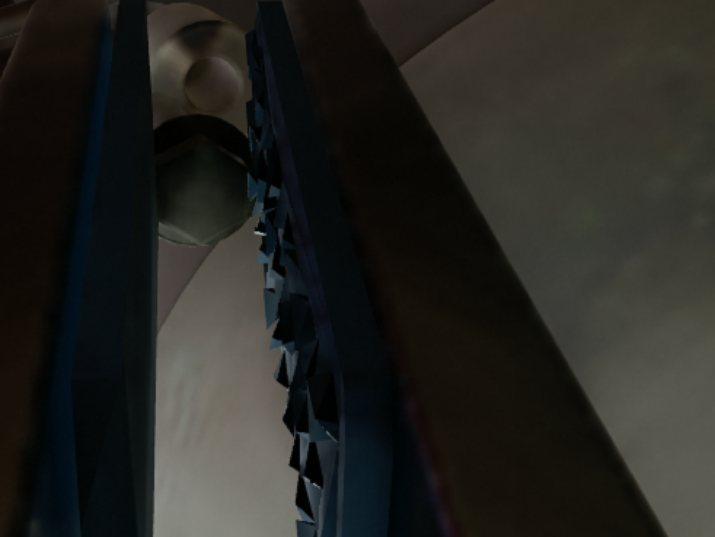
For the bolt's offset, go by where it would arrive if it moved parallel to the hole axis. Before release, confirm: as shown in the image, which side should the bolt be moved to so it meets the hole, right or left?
Right

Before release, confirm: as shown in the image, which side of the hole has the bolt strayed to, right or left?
Left

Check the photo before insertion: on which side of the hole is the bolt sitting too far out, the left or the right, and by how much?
The left, 6.7 mm

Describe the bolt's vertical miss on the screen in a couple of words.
Too far down

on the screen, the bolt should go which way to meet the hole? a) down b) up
b

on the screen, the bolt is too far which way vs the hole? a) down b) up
a
